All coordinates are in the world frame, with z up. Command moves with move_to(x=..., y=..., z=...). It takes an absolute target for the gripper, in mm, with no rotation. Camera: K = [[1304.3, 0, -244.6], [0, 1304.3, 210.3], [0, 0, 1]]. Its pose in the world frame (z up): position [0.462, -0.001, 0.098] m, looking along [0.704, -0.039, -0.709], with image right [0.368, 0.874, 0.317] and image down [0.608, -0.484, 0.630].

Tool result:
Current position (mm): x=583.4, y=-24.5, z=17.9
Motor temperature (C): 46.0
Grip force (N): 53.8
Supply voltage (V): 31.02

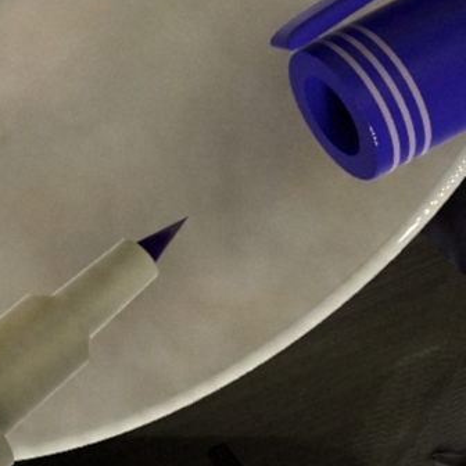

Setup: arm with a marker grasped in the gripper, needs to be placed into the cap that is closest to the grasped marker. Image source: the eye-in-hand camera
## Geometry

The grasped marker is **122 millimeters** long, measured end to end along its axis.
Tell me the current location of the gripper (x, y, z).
x=583.4, y=-24.5, z=17.9

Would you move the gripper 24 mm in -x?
move_to(x=559.4, y=-24.5, z=17.9)

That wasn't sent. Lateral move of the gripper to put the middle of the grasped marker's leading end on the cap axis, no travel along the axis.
move_to(x=588.8, y=-24.3, z=10.6)
